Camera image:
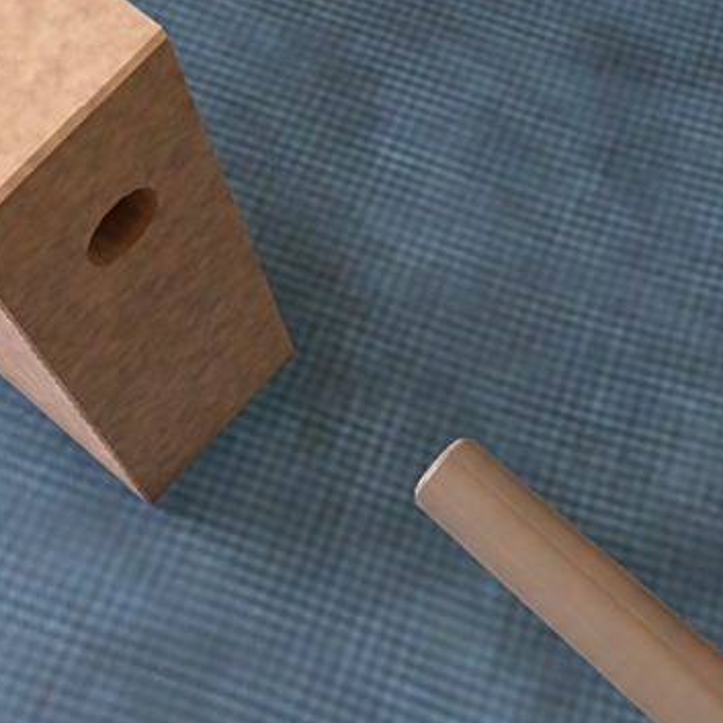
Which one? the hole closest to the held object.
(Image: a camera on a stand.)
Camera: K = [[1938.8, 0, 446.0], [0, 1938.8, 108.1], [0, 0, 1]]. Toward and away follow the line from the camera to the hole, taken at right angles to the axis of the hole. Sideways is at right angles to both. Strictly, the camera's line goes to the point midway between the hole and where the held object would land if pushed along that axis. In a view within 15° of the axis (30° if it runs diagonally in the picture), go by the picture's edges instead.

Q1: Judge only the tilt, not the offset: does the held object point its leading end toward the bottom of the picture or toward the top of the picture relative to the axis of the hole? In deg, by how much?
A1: 2 deg up
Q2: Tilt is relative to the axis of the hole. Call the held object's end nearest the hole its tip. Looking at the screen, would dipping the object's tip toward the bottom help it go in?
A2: Yes
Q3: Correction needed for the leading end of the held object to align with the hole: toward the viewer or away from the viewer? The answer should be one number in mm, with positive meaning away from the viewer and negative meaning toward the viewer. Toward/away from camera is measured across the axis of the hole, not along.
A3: 6.3
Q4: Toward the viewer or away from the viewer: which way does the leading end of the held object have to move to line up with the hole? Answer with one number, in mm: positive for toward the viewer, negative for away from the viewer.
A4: -6.3
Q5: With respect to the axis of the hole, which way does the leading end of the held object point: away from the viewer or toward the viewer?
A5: toward
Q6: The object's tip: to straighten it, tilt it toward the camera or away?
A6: Away, by 6°.
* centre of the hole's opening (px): (122, 227)
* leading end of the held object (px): (437, 465)
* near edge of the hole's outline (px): (105, 213)
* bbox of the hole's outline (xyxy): [87, 187, 157, 266]
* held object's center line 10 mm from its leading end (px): (563, 576)
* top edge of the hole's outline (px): (154, 189)
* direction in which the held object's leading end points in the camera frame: [-0.75, -0.62, 0.24]
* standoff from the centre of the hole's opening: 29.3 mm
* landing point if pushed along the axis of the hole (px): (99, 190)
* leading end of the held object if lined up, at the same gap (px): (447, 491)
